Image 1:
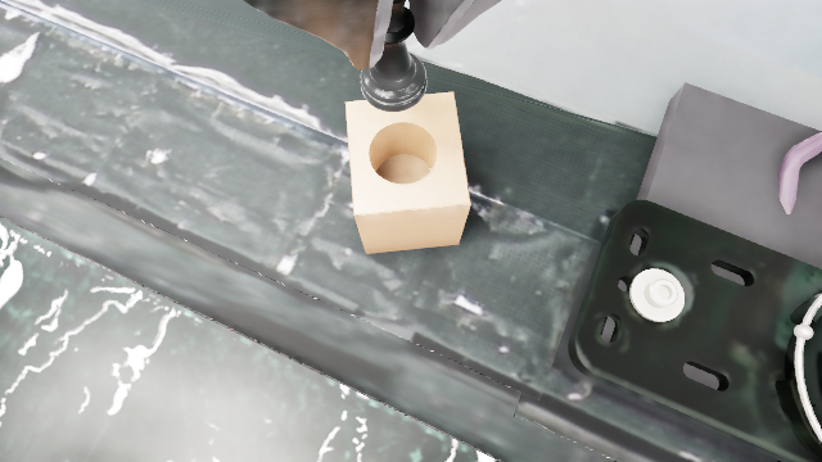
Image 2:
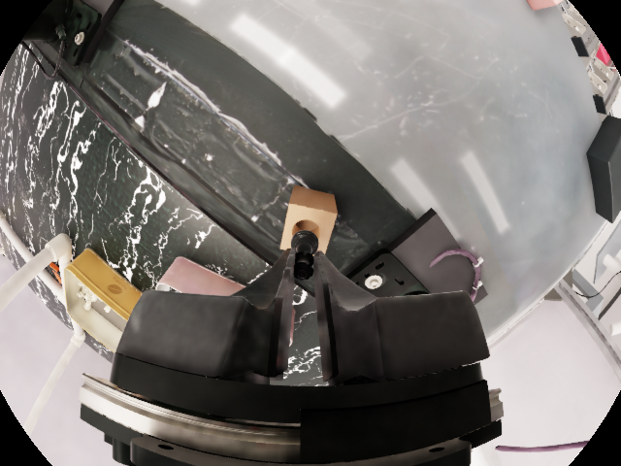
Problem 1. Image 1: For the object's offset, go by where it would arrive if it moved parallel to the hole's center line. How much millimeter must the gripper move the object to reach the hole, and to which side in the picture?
1.9 mm to the right
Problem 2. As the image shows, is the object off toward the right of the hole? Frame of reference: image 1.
No
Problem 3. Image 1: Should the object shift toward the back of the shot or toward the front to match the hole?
Toward the front
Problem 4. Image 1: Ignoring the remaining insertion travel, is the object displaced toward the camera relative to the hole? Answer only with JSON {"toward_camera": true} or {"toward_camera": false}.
{"toward_camera": false}
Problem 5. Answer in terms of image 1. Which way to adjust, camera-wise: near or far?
Near.
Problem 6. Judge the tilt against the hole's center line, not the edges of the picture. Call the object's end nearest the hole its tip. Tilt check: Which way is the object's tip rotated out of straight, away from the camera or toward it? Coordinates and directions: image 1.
The tip is rotated 4° toward the camera.
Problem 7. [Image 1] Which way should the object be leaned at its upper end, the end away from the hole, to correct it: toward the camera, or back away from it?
Toward the camera
